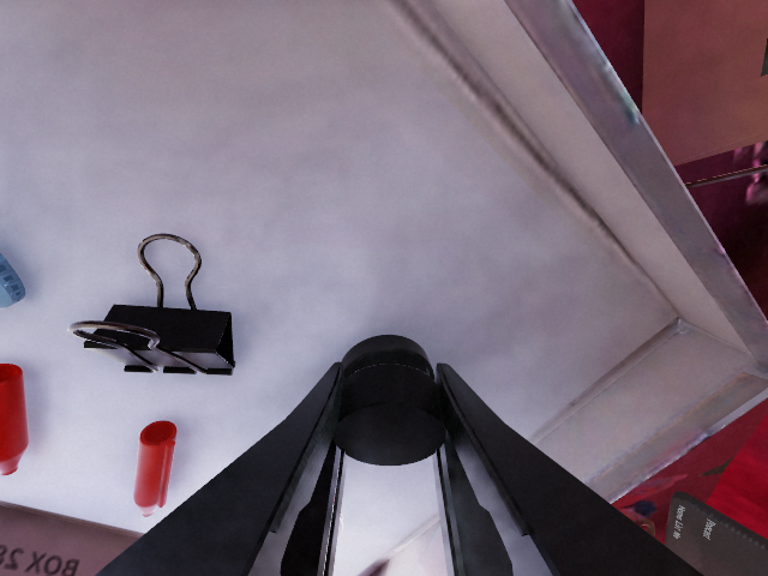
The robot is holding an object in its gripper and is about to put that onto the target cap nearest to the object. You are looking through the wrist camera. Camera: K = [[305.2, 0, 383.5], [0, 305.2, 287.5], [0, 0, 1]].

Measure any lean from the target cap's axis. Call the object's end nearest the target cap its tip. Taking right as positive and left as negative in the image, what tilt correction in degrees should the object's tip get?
-8°
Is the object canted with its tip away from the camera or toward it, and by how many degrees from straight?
Tip toward the camera, 8°
